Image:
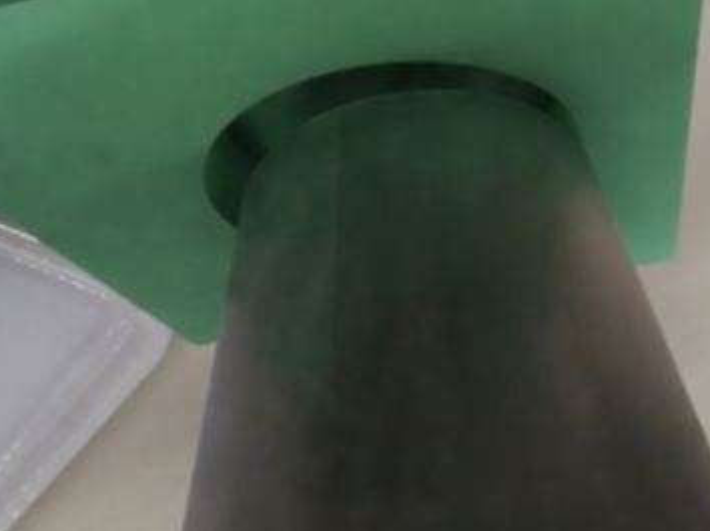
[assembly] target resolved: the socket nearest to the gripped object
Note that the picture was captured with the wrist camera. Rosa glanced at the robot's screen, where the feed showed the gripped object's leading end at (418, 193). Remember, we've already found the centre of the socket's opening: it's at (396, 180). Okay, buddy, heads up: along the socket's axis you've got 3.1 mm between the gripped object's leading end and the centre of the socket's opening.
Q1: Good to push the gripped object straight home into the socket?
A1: Not yet. Tilt the gripped object's tail end 3.6 degrees away from the camera, pivoting on its leading end. Move the gripped object 3.7 mm left. Then guide it straight in.

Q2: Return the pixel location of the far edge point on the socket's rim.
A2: (406, 259)

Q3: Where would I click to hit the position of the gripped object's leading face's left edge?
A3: (252, 210)

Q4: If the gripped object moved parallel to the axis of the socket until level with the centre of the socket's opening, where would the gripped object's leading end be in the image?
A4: (417, 178)

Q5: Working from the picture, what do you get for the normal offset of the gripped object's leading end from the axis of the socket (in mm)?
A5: 3.7 mm
